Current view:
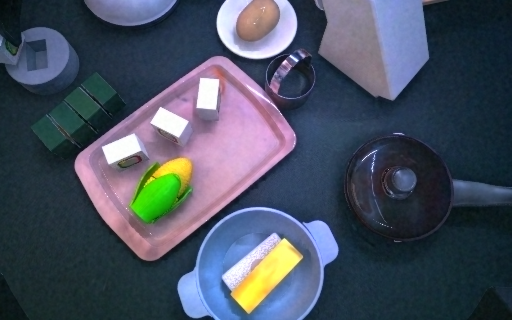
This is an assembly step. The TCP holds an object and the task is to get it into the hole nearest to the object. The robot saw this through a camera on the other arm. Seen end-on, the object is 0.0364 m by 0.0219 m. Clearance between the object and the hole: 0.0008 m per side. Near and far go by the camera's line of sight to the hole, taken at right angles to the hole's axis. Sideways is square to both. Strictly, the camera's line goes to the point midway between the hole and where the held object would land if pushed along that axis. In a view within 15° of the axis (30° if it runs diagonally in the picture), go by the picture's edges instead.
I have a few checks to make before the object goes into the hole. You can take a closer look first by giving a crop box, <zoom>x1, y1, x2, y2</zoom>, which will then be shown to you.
<zoom>0, 10, 100, 110</zoom>
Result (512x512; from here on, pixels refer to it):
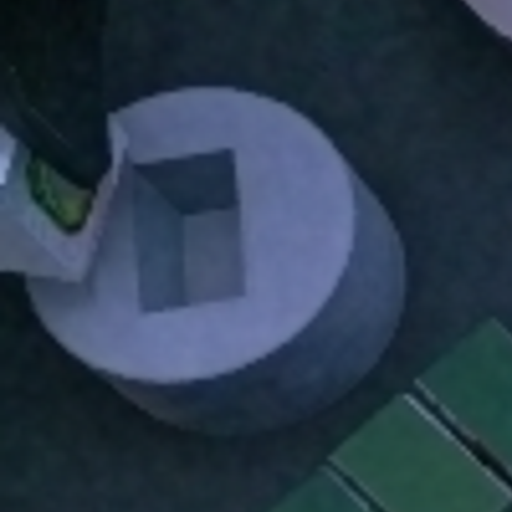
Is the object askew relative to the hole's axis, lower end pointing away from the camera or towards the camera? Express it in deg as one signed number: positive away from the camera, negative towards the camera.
5
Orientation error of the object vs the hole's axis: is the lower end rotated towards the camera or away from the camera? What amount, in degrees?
5° away
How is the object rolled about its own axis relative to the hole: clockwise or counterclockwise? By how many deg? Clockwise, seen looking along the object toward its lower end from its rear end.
19° clockwise
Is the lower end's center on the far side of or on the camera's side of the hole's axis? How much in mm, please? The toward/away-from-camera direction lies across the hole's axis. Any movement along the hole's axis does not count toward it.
20 mm to the far side
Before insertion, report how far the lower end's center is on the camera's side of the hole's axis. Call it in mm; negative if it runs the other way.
-20
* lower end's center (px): [57, 201]
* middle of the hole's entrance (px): [187, 230]
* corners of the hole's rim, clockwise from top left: [129, 165], [234, 147], [246, 296], [139, 315]
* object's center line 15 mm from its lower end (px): [23, 167]
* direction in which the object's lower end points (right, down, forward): [-0.11, 0.22, 0.97]
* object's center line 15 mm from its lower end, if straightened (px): [17, 164]
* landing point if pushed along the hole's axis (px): [76, 218]
